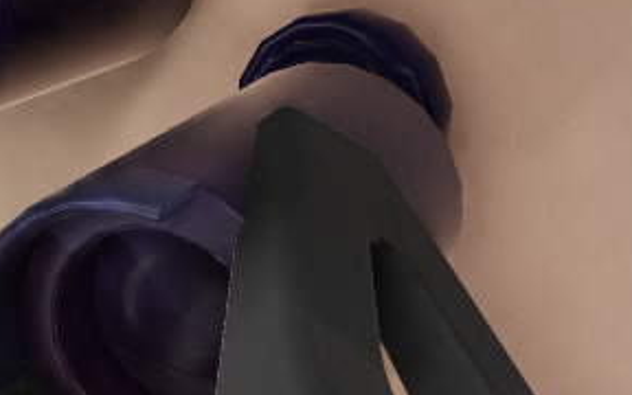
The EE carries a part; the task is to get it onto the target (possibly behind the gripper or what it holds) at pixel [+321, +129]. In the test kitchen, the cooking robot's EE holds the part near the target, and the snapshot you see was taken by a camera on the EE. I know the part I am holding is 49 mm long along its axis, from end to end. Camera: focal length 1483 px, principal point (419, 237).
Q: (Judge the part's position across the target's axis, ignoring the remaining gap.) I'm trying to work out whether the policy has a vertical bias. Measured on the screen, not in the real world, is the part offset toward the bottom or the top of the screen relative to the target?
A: Bottom
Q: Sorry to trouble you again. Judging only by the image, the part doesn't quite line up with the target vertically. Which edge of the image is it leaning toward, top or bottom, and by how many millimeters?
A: Bottom, 6 mm
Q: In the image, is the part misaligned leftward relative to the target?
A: No
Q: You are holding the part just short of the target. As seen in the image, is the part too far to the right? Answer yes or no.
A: Yes
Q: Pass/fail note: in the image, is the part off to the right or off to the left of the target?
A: Off to the right
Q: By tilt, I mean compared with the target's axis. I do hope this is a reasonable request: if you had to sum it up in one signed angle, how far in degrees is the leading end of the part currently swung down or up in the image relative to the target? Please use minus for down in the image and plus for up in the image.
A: +2°
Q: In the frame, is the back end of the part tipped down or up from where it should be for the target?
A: down
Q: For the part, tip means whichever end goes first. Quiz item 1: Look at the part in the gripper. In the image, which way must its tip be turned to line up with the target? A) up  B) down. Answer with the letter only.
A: B
